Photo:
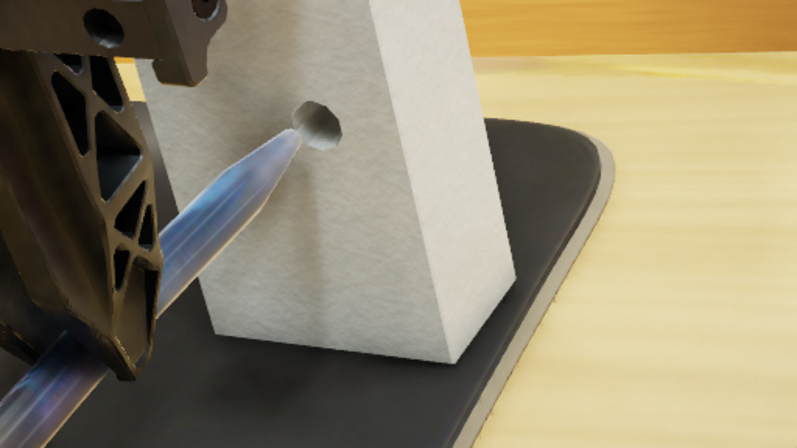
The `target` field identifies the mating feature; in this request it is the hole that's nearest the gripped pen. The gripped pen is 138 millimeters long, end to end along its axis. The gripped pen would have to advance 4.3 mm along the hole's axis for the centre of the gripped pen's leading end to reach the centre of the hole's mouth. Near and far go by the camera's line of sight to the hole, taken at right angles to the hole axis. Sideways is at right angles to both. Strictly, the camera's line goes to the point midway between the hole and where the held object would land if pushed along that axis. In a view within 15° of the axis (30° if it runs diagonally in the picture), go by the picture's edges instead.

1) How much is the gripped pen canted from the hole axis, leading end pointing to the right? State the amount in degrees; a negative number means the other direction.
0
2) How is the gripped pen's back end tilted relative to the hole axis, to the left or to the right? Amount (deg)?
0 deg
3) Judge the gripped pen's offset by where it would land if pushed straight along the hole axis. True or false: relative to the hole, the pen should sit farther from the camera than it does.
False
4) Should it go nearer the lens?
Yes
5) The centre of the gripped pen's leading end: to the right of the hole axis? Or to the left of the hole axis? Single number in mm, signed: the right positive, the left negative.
-1.7
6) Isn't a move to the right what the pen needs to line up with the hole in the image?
Yes
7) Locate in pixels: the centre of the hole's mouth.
(316, 125)
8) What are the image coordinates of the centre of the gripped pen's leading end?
(292, 137)
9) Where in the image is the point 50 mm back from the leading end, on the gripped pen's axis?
(155, 284)
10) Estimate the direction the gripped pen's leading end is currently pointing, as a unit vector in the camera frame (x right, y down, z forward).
[0.43, -0.54, 0.72]
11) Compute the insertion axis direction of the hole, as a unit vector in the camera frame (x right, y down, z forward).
[0.44, -0.53, 0.72]
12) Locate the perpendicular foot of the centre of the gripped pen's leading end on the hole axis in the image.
(305, 137)
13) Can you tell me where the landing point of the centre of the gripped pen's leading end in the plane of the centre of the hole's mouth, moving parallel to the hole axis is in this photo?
(303, 126)
